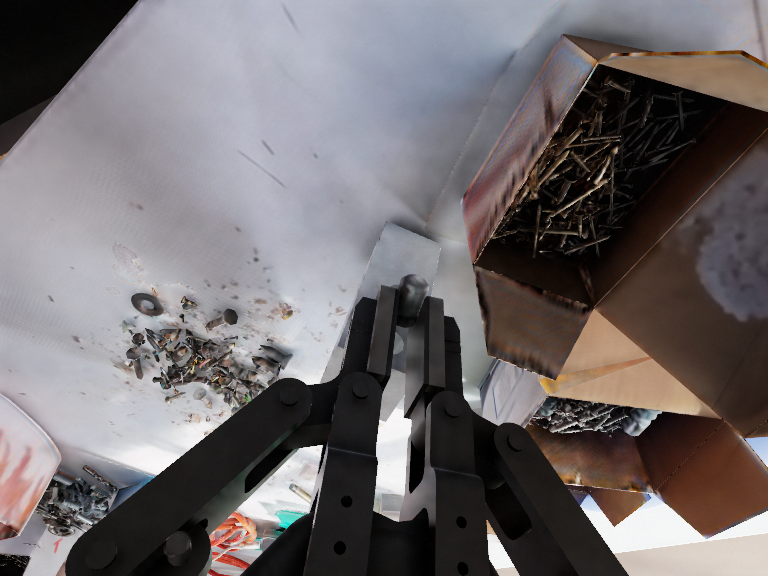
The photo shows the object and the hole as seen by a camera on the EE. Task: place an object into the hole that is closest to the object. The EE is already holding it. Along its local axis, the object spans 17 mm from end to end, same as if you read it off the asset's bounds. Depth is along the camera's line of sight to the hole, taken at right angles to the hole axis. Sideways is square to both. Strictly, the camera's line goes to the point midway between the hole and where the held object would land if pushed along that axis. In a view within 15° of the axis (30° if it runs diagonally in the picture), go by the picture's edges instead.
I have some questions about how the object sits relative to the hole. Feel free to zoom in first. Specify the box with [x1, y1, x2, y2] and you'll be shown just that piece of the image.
[310, 260, 460, 410]
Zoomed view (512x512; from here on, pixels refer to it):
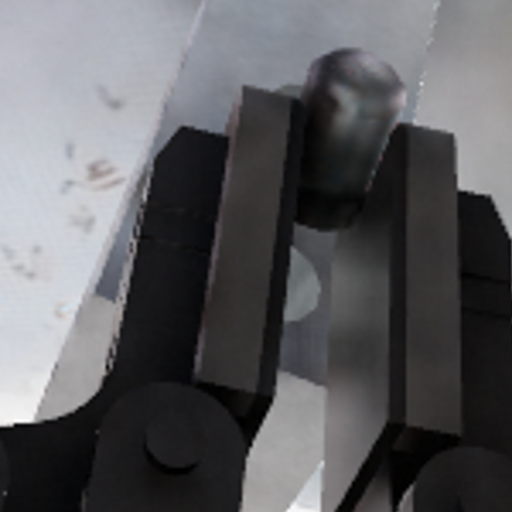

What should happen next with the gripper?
Swing the object's rear end 7 degrees to the right and 2 degrees nearer to the camera, pivoting on its leading end. Shift the object 2.8 mm further from the camera. Then guide it straight in.

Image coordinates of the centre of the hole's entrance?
(268, 277)

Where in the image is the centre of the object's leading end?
(315, 197)

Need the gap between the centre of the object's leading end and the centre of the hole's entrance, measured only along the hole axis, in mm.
16.8 mm

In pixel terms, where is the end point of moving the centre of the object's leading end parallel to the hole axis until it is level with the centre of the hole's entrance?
(261, 293)

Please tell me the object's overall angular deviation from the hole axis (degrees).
7 degrees
